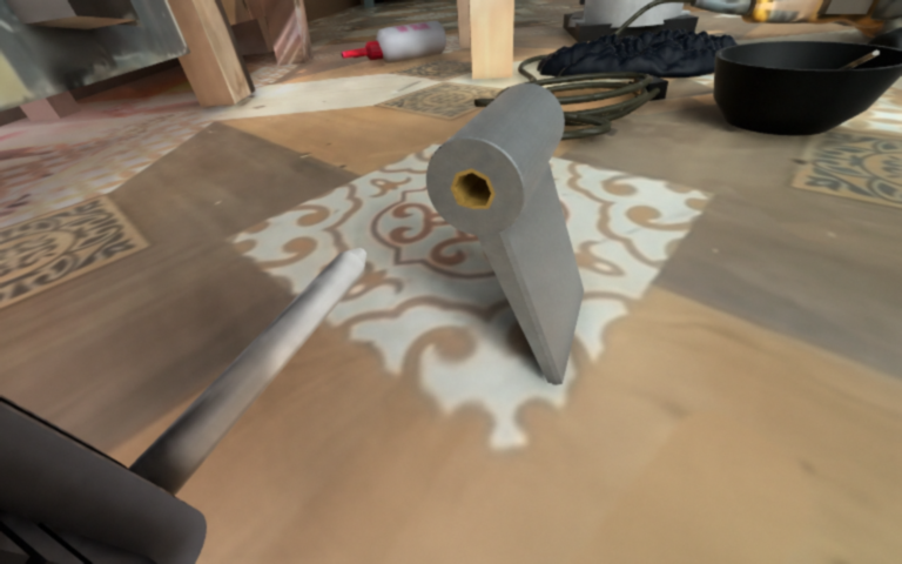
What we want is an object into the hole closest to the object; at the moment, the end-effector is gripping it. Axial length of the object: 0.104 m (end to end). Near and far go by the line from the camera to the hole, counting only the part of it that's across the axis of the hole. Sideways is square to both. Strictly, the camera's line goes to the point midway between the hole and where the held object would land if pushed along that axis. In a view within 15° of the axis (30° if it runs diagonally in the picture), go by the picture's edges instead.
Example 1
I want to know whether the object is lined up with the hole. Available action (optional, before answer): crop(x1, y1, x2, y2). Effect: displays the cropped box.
crop(200, 60, 550, 410)
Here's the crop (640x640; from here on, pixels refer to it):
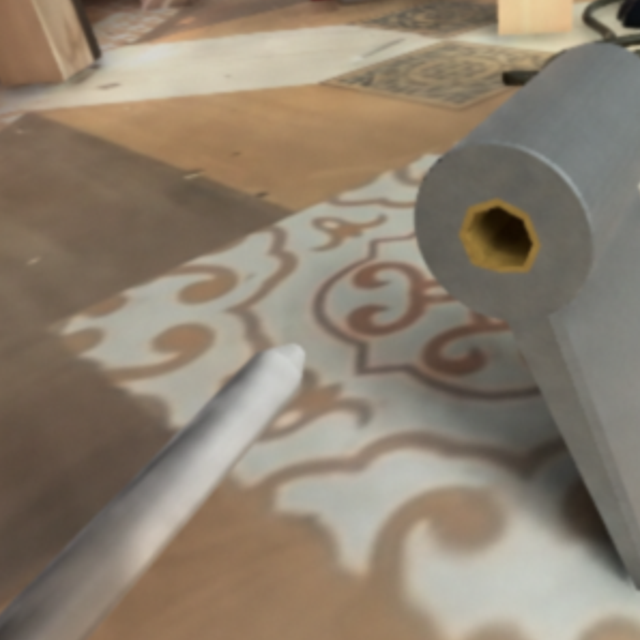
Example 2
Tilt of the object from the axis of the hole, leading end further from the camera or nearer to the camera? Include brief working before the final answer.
Leading end at (296, 351)
30 mm back along its center line: (55, 616)
If it were straight, that would be at (42, 603)
The difference has a component of 3.5 px further from the camera
At about 3.63 px/mm, that's 3.5 / 3.63 = 1.0 mm
Its rear end leans asin(1.0 / 30) = 2° that way, so its leading end points nearer to the camera
So: nearer
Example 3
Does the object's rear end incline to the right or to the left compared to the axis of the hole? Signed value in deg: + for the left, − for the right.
-2
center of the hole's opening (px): (498, 240)
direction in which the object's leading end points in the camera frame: [0.39, -0.65, 0.65]
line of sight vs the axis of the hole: 34 degrees
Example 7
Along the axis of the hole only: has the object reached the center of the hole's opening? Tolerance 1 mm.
no
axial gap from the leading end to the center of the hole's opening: 28.8 mm
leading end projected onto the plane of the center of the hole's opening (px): (424, 224)
